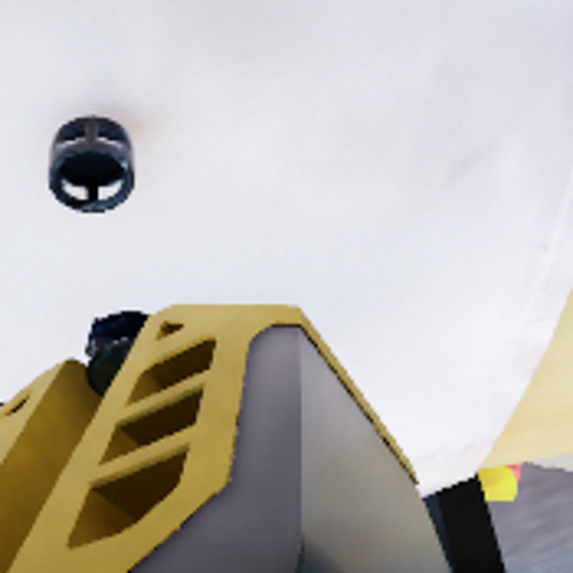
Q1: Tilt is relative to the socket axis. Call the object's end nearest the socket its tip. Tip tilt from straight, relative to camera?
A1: 7° away from the camera.
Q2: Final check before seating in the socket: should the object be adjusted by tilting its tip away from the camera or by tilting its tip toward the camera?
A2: It should be adjusted by tilting its tip 7° toward the camera.
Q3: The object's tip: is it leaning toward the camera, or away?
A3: away
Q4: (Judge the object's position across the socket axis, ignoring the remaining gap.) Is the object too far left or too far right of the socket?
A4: right
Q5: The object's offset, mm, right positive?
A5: 6.5 mm
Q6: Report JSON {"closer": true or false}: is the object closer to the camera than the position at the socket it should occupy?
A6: {"closer": false}
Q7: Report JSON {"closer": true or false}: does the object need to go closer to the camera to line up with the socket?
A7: {"closer": true}
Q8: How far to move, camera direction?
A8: 3.5 mm toward the camera.
